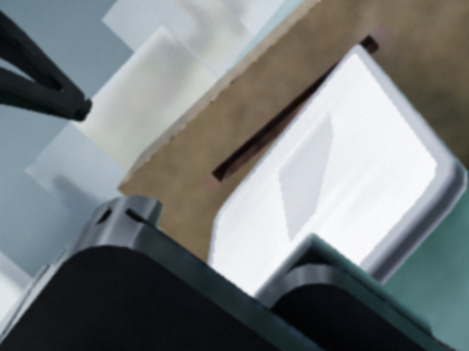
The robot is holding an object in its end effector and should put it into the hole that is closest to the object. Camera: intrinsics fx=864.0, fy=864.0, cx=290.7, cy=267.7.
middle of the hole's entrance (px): [291, 113]
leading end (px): [288, 134]
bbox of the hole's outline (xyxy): [210, 34, 380, 183]
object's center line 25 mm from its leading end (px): [290, 150]
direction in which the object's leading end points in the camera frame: [-0.03, -0.37, 0.93]
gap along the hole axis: 17 mm
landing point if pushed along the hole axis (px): [294, 117]
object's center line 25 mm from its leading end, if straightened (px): [278, 161]
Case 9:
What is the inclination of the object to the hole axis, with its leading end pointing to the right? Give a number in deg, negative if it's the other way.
-6
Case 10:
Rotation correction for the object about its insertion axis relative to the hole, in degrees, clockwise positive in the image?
+7
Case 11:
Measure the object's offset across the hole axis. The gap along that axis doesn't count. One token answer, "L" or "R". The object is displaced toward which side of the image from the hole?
R
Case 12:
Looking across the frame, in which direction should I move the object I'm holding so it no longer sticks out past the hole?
To the left.
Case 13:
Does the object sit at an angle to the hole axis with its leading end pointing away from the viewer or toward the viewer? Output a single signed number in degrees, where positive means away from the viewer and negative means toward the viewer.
+12
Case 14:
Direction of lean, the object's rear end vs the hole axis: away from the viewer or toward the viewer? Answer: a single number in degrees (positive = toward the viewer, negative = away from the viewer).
+12
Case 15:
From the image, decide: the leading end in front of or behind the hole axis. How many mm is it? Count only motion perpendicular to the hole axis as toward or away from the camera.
behind, 1 mm
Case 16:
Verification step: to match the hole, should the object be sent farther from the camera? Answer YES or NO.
NO
